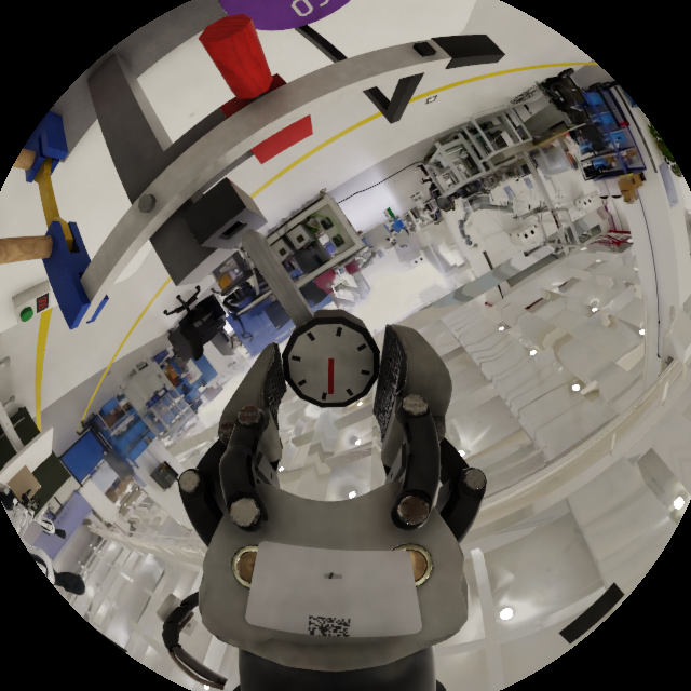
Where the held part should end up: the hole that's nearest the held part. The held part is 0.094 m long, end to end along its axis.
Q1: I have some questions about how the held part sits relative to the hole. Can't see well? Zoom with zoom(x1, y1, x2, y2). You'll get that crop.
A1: zoom(200, 180, 330, 310)
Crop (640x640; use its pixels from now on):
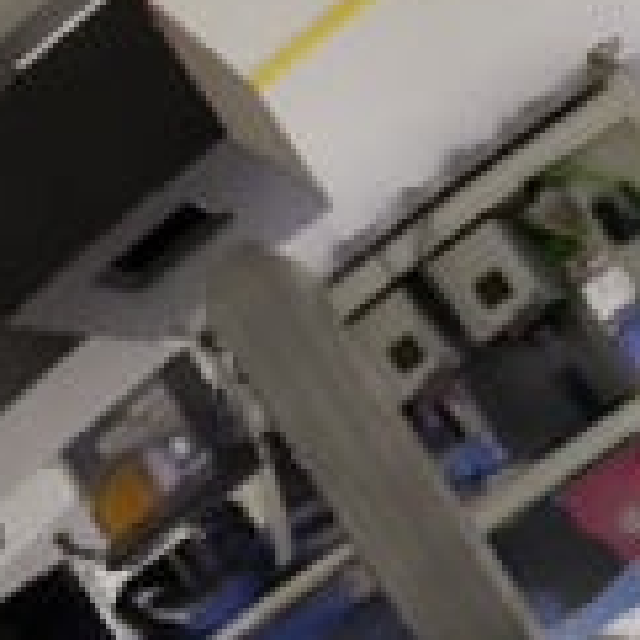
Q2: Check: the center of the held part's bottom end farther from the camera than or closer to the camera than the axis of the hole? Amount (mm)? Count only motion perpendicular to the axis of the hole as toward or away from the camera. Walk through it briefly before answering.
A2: Leading end at [235, 255], hole at [162, 248]
Gap along the axis ≈ 7.9 mm
Pushed straight in, it lands at [193, 192]
Its miss has a component of 28.6 px closer to the camera
Scale that way ≈ 3.24 px/mm
Offset = 28.6 / 3.24 = 8.8 mm
Final answer: 8.8 mm closer
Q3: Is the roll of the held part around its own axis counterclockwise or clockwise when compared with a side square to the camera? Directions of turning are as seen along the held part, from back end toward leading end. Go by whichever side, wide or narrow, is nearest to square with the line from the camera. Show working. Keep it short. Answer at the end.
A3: Across its leading end, its midline runs from [208, 276] to [262, 235]
Square to the camera, that would run from [206, 275] to [264, 236]
So it's rolled about 12° counterclockwise
Final answer: Counterclockwise
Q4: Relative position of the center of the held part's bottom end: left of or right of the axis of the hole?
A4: Right
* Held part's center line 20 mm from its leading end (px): [345, 426]
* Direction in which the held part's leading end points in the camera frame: [-0.53, -0.80, -0.28]
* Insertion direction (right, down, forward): [-0.54, -0.80, -0.27]
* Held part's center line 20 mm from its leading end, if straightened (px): [347, 425]
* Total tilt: 1 degree
